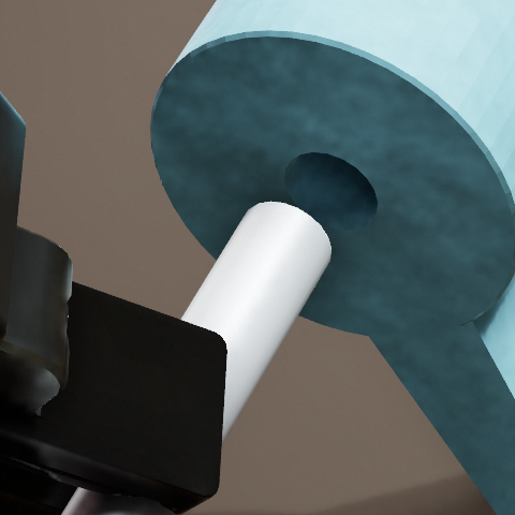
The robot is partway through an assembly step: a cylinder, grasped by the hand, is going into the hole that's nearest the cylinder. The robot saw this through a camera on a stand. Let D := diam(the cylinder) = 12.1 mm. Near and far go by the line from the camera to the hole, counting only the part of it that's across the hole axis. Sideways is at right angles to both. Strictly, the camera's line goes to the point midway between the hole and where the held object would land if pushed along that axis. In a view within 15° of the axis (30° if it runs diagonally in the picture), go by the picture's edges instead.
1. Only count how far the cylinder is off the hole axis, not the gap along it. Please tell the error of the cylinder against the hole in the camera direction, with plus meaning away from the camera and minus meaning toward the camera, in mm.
-3 mm
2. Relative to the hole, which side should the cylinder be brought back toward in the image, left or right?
Right
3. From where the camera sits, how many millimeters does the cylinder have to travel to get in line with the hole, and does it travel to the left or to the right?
2 mm, to the right
